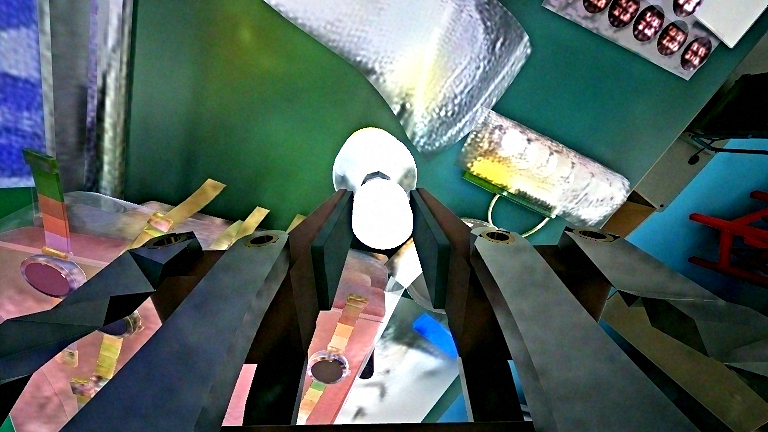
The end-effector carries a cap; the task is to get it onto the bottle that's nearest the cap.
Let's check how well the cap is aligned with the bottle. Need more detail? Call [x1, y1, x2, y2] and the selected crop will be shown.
[330, 150, 440, 260]
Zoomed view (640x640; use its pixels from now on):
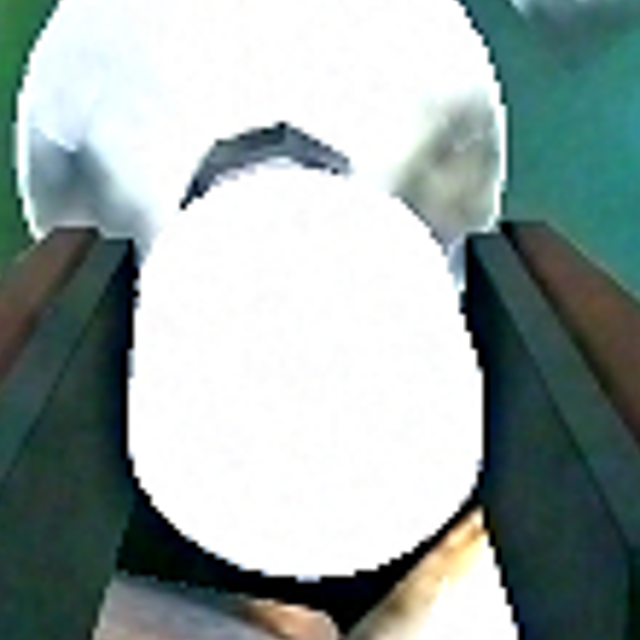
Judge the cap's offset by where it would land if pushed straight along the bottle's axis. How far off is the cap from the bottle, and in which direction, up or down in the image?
2.7 mm up
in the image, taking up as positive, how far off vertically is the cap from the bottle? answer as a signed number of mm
+2.7 mm
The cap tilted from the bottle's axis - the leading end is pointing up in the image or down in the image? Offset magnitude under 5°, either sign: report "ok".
up
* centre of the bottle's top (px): (272, 246)
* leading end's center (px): (295, 318)
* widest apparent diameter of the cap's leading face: 318 px
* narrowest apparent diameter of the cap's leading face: 276 px
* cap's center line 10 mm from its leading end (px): (296, 379)
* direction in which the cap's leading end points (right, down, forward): [-0.02, -0.54, 0.84]
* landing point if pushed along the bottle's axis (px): (292, 222)
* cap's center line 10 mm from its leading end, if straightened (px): (296, 355)
